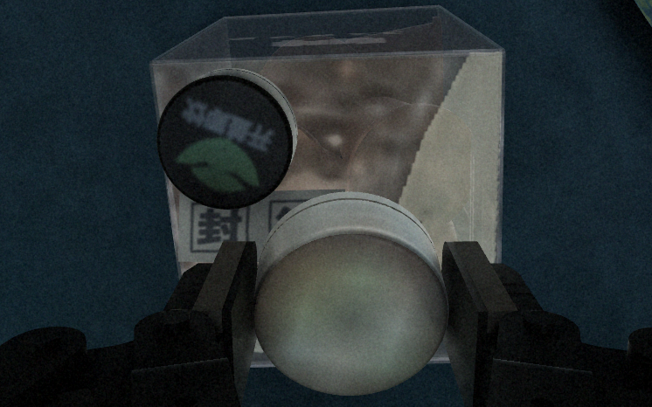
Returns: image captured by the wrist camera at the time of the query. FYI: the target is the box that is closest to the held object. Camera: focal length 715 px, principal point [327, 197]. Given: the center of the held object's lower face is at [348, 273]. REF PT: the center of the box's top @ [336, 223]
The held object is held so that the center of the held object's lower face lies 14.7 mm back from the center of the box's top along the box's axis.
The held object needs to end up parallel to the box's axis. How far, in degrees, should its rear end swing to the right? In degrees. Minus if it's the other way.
-1
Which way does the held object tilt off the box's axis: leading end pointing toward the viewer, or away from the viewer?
Toward
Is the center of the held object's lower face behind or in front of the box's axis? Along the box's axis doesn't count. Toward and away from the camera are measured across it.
Behind
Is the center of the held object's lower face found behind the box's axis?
Yes
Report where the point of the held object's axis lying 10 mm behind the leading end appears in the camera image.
[349, 296]
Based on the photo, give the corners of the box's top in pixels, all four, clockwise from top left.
[146, 61], [508, 40], [500, 362], [191, 376]
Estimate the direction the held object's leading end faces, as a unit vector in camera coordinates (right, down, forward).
[-0.01, -0.42, 0.91]
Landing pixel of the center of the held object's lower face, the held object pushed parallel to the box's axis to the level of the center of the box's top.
[347, 247]
